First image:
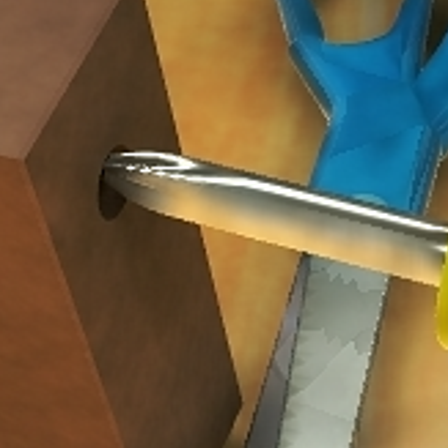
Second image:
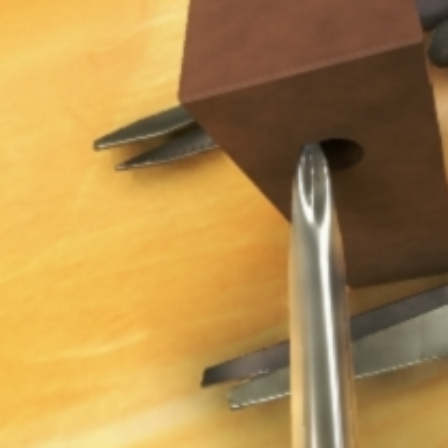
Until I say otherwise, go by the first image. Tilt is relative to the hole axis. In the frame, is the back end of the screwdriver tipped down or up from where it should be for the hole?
down
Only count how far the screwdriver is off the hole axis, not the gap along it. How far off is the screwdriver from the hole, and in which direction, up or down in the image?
1.4 mm up
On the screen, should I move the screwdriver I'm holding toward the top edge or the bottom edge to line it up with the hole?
bottom
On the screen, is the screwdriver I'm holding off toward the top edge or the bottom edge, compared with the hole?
top
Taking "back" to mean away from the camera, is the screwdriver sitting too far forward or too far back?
too far forward
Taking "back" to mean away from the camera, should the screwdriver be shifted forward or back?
back
